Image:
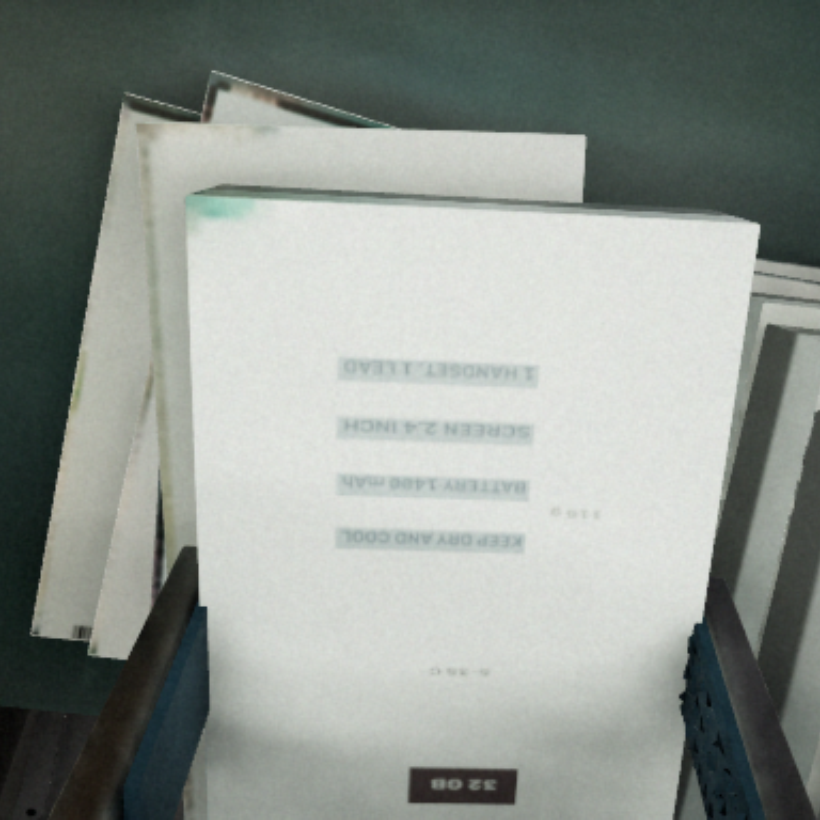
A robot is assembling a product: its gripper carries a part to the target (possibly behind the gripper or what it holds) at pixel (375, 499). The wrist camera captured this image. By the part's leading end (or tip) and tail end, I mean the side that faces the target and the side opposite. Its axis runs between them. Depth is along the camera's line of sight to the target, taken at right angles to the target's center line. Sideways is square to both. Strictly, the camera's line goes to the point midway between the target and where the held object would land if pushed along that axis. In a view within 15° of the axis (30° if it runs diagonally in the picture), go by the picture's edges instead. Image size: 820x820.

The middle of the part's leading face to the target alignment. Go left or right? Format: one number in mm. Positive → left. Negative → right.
6
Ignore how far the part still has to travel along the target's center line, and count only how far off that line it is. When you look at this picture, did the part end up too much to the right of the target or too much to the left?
right
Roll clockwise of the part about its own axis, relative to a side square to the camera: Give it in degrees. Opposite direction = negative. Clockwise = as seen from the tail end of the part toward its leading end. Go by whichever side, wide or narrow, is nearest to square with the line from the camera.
5.5
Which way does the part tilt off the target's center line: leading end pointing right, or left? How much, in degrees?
11.6° right
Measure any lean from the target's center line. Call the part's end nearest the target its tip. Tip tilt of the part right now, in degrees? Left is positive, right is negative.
-11.6°
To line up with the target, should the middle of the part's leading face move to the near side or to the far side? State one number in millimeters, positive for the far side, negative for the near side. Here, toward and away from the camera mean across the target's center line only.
-15
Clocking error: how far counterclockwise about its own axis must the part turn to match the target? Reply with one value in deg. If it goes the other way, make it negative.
1.5
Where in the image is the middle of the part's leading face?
(449, 585)
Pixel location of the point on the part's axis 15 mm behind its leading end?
(451, 624)
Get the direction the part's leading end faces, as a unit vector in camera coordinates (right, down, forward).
[-0.04, -0.30, 0.95]
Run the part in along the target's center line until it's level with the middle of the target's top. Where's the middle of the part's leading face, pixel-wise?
(427, 544)
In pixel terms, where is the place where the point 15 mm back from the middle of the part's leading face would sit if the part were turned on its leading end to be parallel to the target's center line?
(468, 621)
